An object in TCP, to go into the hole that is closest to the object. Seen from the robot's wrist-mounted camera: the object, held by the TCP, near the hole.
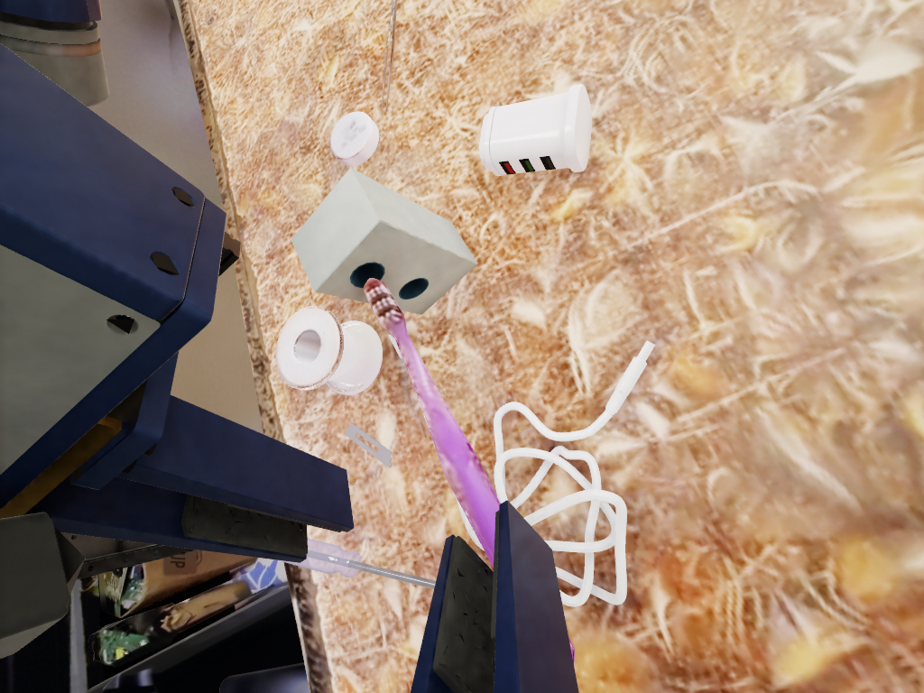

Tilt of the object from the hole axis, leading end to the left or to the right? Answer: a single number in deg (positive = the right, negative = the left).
1
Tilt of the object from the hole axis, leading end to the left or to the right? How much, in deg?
right, 1 degree
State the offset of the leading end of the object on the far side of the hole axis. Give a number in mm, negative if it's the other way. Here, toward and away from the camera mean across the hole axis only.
2.7
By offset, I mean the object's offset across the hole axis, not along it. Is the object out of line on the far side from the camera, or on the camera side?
On the far side from the camera, 2.7 mm.
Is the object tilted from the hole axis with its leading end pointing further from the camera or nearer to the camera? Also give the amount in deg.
further, 7 degrees
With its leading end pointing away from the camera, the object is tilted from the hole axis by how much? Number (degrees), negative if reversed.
7
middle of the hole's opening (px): (367, 275)
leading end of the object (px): (372, 282)
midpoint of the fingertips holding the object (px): (498, 546)
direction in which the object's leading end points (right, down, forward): [-0.44, -0.77, 0.47]
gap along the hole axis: 3.1 mm
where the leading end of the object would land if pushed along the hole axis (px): (369, 277)
